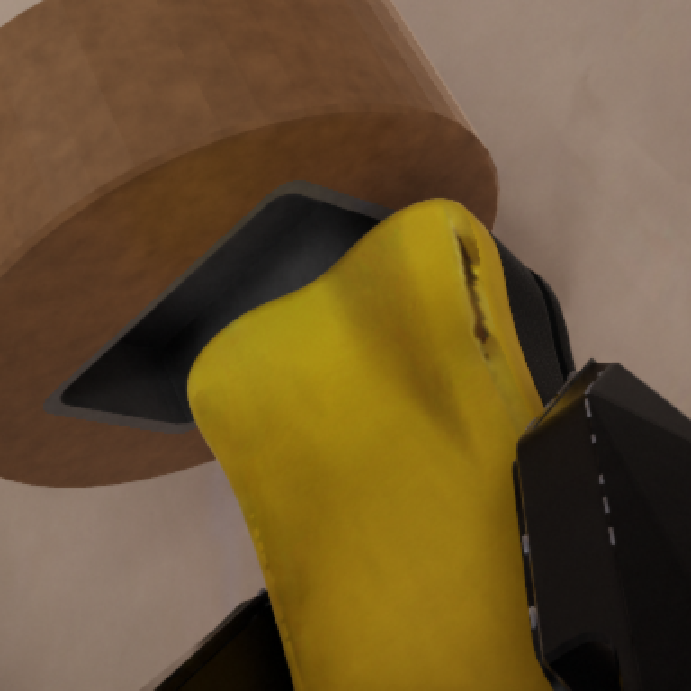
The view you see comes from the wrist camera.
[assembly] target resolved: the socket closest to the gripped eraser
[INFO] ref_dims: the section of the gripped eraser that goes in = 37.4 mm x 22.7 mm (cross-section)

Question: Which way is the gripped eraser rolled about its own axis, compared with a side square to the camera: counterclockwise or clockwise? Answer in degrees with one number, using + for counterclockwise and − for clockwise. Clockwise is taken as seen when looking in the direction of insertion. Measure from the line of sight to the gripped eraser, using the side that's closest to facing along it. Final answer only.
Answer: +19

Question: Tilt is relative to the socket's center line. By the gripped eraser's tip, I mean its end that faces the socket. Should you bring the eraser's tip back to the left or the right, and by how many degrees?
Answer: The left, 5°

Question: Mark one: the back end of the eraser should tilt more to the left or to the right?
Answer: right

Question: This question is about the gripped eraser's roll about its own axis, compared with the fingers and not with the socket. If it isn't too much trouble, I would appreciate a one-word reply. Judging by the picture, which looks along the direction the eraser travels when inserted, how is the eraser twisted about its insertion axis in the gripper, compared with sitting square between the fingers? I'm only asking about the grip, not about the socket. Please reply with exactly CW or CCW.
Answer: CW

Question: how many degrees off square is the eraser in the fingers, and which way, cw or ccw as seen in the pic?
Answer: 3° cw

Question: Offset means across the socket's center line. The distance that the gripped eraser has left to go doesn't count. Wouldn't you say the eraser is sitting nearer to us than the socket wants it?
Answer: Yes

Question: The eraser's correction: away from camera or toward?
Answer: Away from the camera.

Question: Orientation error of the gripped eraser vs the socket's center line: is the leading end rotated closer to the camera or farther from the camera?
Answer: farther

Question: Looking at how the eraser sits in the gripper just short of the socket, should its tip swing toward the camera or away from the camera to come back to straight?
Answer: Its tip should swing 9° toward the camera.

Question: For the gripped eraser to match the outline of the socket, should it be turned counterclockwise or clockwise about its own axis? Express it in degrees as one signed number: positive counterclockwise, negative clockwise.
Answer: +11

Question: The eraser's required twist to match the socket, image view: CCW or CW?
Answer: CCW
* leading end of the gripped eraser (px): (356, 304)
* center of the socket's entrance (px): (234, 316)
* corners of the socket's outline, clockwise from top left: (48, 404), (286, 186), (412, 231), (190, 426)
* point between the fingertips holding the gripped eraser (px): (419, 500)
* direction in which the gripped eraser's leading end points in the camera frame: [-0.29, -0.62, 0.73]
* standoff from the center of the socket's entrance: 7.2 mm
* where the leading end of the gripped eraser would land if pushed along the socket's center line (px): (329, 253)
